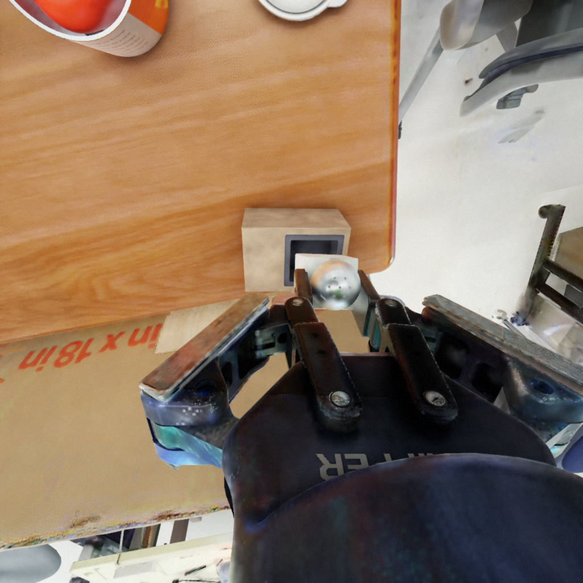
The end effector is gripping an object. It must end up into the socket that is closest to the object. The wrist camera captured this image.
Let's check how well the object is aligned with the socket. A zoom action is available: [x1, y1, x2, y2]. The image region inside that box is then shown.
[150, 180, 400, 430]
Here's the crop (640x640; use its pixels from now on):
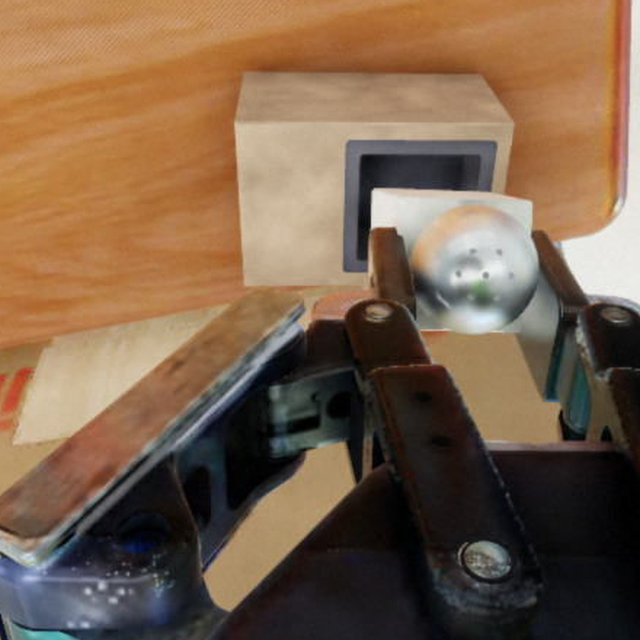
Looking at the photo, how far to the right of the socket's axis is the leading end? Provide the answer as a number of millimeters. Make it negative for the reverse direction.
0.1
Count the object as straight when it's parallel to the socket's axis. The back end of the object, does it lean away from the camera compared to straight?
No
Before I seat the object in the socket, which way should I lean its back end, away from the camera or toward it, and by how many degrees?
Away from the camera, by 26.0 degrees.
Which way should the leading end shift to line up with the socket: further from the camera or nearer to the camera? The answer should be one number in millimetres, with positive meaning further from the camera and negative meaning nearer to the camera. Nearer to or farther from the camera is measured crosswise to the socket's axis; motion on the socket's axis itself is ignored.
-6.9
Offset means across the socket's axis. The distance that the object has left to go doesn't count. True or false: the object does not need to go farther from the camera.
True
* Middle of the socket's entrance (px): (416, 209)
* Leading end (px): (429, 250)
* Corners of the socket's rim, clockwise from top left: (360, 154), (481, 154), (468, 259), (356, 260)
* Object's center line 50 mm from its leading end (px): (458, 263)
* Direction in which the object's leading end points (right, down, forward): [-0.04, -0.10, 0.99]
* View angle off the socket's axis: 28.2°
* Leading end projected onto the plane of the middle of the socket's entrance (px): (422, 228)
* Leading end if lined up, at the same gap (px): (423, 230)
